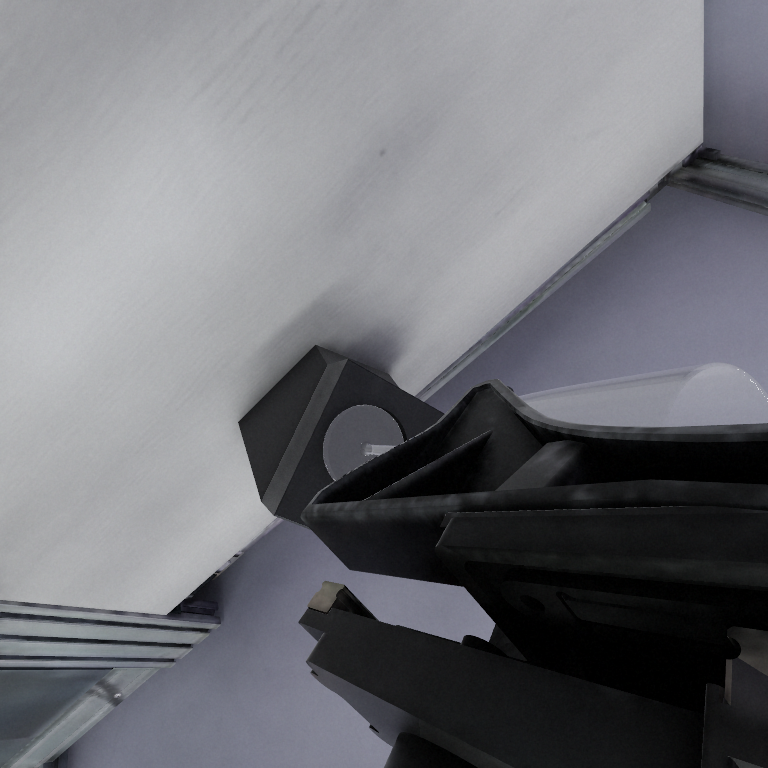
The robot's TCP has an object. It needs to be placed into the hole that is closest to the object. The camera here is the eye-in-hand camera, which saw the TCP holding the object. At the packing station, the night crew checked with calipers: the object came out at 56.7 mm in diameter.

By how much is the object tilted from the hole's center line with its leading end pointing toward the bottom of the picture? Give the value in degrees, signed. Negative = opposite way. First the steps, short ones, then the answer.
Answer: Leading end at (364, 448)
20 mm back along its center line: (377, 449)
If it were straight, that would be at (377, 451)
The difference has a component of 1.6 px toward the top of the picture
At about 1.67 px/mm, that's 1.6 / 1.67 = 1.0 mm
Its back end leans asin(1.0 / 20) = 3° that way, so its leading end points toward the bottom of the picture
=> 3
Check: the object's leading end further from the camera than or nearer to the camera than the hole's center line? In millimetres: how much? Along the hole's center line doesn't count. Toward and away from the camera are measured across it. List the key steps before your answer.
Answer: Leading end at (364, 448), hole at (369, 448)
Gap along the axis ≈ 3.8 mm
Pushed straight in, it lands at (362, 448)
Its miss has a component of 7.3 px nearer to the camera
Scale that way ≈ 1.39 px/mm
Offset = 7.3 / 1.39 = 5.3 mm
=> Nearer, 5.3 mm
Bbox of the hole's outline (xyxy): [328, 405, 407, 492]
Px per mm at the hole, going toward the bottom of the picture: 1.5
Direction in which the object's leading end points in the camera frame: [-0.43, 0.10, 0.90]
